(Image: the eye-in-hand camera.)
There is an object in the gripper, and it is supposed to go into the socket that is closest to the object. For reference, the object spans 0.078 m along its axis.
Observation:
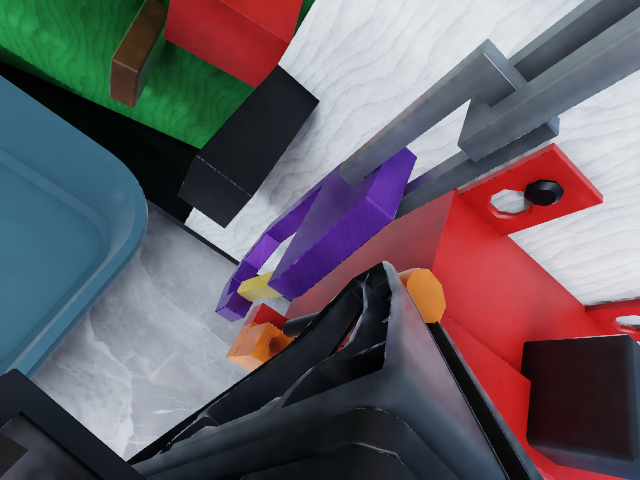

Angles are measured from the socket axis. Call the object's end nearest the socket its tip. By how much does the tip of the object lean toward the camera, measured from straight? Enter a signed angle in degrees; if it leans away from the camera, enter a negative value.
4.4°

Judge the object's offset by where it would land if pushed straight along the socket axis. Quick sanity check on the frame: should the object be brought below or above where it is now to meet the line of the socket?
Below
